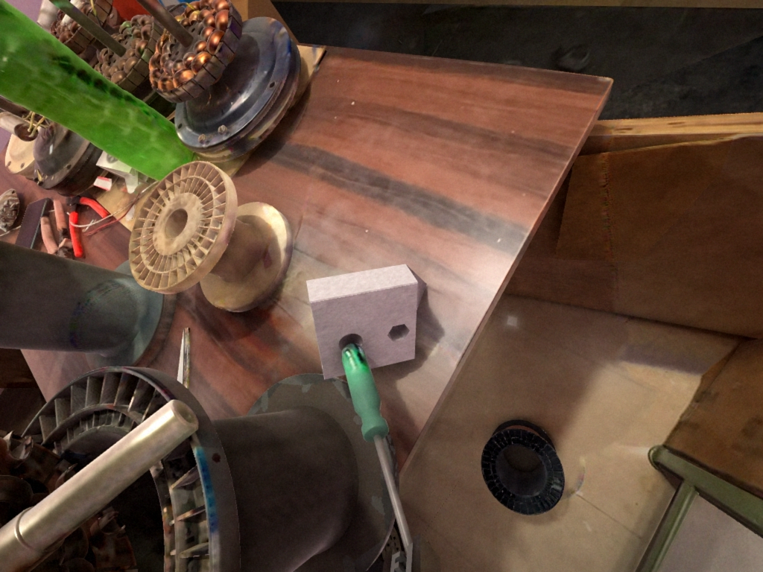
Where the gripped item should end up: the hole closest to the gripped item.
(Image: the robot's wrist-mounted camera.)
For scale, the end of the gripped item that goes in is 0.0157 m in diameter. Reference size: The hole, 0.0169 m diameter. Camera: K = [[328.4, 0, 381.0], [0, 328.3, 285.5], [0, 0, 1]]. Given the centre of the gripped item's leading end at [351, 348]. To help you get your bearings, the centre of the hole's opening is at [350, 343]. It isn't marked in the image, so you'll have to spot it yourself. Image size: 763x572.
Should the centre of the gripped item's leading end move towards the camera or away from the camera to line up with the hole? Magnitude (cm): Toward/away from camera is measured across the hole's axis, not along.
Towards, 0.30 cm
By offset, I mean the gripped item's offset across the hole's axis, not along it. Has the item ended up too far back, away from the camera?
Yes
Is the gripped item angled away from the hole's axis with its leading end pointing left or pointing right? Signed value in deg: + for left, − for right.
+1
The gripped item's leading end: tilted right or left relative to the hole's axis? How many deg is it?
Left, 1°
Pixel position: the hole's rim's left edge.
[338, 346]
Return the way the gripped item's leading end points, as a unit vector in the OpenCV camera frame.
[-0.28, -0.52, 0.81]
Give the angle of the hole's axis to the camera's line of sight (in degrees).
44°
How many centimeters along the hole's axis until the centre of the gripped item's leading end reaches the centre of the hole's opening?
0.23 cm
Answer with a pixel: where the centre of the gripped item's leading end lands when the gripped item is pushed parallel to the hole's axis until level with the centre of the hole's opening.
[350, 346]
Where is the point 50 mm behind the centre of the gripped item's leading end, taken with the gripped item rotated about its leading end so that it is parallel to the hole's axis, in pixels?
[369, 410]
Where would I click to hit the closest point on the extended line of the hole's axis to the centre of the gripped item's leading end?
[351, 345]
